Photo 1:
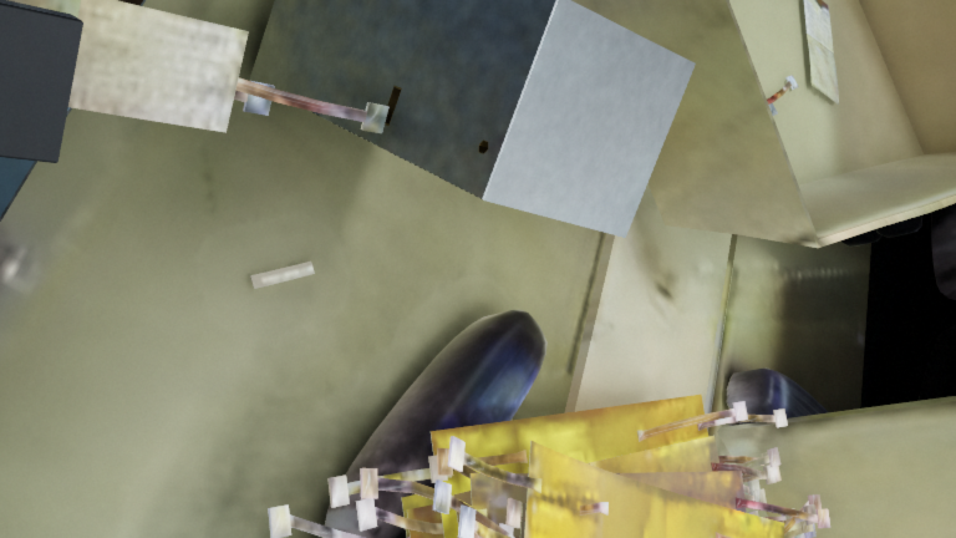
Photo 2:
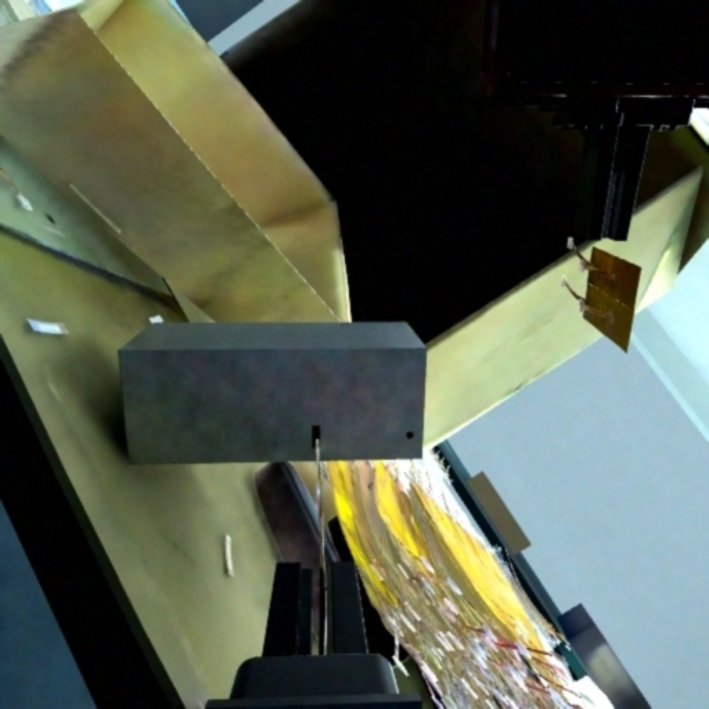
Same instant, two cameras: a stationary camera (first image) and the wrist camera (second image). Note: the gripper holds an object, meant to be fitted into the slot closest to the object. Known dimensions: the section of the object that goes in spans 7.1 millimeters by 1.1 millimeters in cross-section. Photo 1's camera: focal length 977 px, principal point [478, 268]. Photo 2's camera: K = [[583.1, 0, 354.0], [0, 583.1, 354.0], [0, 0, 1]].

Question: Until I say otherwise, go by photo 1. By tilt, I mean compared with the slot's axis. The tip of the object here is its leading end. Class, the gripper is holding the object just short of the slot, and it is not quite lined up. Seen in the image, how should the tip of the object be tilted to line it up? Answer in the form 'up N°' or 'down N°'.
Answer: down 4.4°

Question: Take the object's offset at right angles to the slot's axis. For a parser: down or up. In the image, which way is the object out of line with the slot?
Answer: down

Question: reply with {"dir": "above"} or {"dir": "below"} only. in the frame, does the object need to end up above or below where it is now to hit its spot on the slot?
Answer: {"dir": "above"}

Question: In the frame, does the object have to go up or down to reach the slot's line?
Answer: It has to go up in the frame.
